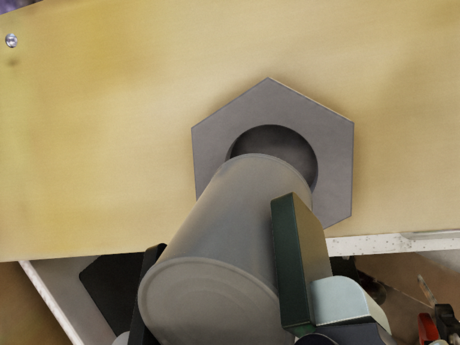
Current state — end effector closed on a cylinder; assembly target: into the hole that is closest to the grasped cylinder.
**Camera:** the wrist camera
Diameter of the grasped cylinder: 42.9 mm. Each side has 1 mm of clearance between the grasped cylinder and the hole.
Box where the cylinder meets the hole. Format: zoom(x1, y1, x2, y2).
zoom(150, 65, 430, 345)
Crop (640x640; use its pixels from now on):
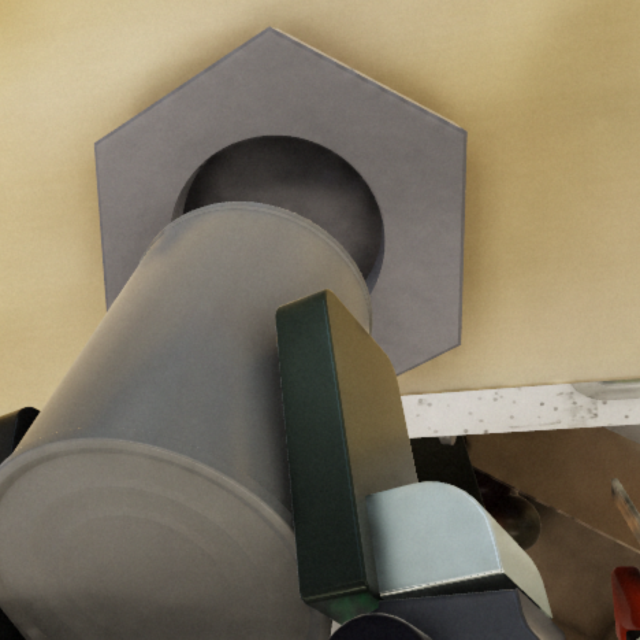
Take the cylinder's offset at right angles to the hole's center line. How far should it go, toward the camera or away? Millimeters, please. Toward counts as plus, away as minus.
+6 mm
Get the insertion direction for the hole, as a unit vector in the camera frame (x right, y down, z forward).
[0.19, -0.23, 0.95]
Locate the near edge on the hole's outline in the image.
(312, 141)
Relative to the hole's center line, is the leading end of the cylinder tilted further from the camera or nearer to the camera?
Nearer
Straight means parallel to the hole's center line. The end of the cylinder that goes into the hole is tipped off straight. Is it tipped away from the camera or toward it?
toward
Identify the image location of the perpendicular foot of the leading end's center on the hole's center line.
(260, 279)
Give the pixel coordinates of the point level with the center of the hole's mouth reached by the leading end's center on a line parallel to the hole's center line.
(264, 270)
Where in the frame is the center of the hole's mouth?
(274, 243)
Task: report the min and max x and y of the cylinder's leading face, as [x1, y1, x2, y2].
[136, 200, 373, 409]
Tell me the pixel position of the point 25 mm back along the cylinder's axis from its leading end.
(217, 395)
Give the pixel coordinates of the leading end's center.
(249, 311)
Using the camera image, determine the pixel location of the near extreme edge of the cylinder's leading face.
(287, 209)
